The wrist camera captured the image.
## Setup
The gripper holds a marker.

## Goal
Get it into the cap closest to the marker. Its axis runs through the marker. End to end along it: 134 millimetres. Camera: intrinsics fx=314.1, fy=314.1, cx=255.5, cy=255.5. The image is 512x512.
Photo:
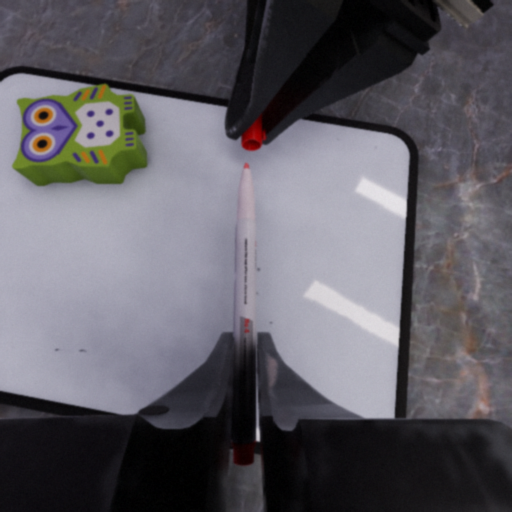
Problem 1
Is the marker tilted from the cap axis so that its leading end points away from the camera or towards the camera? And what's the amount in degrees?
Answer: away, 2°
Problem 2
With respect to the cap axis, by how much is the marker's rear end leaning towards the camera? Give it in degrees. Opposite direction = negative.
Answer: 2
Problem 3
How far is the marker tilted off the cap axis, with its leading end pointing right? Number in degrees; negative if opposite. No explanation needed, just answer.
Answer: 0
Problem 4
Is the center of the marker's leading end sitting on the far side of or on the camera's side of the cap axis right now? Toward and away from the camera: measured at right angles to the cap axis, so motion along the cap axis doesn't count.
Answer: far side
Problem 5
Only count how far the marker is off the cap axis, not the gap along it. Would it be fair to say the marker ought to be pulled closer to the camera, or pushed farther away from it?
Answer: pulled
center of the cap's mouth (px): (251, 145)
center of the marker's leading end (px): (246, 163)
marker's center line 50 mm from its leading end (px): (245, 256)
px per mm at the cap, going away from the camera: 1.2
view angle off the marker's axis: 57°
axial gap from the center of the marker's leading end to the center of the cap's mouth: 8 mm
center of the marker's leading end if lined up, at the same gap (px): (251, 159)
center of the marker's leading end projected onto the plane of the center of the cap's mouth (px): (246, 149)
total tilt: 3°
